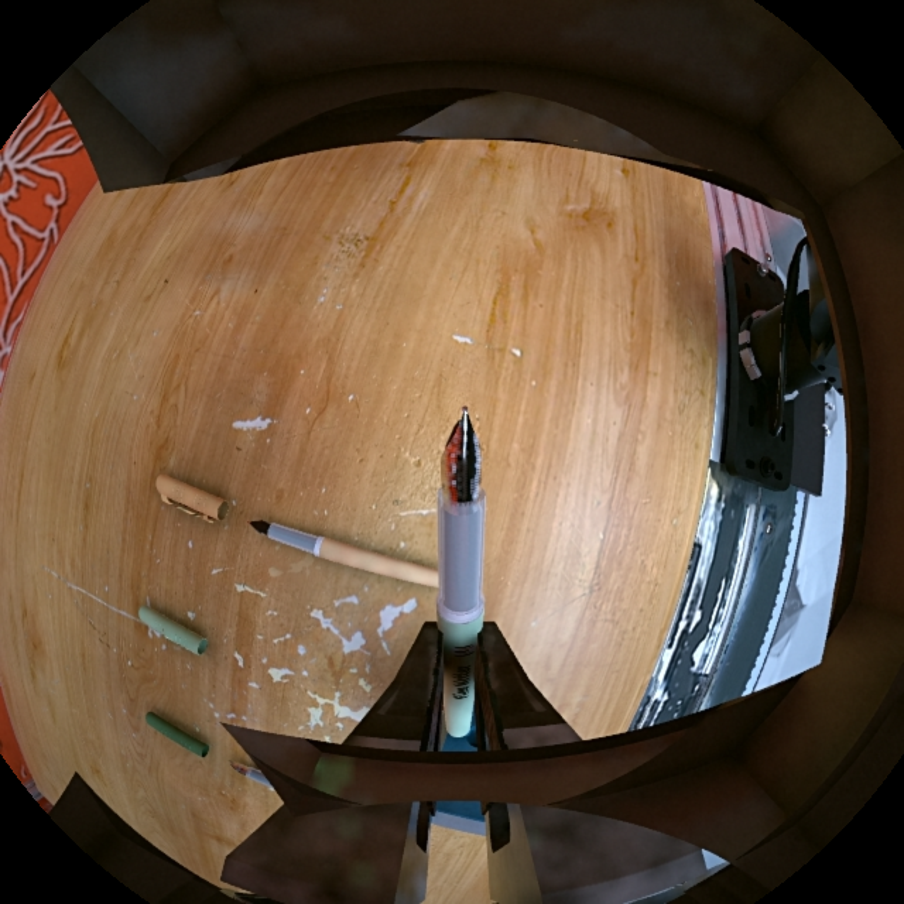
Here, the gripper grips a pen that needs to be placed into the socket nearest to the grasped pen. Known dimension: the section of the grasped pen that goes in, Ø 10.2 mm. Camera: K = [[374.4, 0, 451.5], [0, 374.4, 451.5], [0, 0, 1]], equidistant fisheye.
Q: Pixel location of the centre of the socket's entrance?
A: (479, 736)
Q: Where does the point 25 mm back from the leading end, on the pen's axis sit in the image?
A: (458, 702)
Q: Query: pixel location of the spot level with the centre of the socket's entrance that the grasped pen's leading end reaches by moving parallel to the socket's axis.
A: (457, 731)
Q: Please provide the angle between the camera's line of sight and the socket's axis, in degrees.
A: 21
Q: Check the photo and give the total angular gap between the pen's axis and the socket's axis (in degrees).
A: 3
